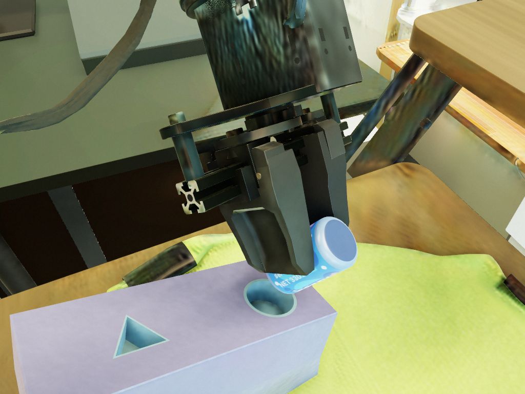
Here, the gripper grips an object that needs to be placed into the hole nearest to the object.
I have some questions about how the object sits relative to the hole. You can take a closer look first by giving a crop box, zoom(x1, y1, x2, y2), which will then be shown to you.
zoom(170, 160, 370, 360)
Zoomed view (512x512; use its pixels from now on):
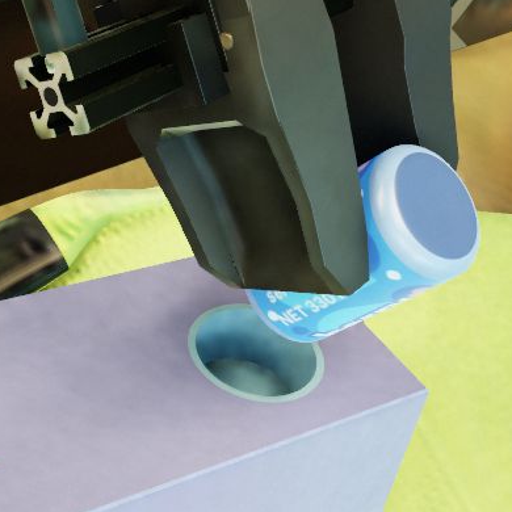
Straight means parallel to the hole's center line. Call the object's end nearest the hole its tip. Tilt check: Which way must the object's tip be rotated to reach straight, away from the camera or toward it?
The tip must be rotated 19.2° toward the camera.
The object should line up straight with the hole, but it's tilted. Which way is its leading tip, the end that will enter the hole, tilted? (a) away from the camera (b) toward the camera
a
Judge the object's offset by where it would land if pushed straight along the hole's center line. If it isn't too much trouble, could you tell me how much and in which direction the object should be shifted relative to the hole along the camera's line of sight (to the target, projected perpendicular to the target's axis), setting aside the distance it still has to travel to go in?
1 mm away from the camera
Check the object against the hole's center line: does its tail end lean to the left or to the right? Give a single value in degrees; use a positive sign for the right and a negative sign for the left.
+29.3
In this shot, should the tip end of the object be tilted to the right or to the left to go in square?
It should be tilted to the right.
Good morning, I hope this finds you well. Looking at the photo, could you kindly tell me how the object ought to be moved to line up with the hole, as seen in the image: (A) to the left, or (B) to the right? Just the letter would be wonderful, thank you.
A
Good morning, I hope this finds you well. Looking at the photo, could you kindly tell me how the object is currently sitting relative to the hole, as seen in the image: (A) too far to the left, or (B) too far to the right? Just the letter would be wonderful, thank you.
B
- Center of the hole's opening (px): [256, 350]
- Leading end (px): [284, 285]
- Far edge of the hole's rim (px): [267, 312]
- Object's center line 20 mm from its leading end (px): [360, 244]
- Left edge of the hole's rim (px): [196, 332]
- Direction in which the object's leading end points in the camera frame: [-0.58, 0.45, 0.68]
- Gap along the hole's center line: 16 mm
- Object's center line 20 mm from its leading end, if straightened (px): [311, 190]
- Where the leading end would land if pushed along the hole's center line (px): [263, 355]
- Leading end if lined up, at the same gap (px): [276, 280]
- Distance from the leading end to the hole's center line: 2 mm
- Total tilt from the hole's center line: 34.6°
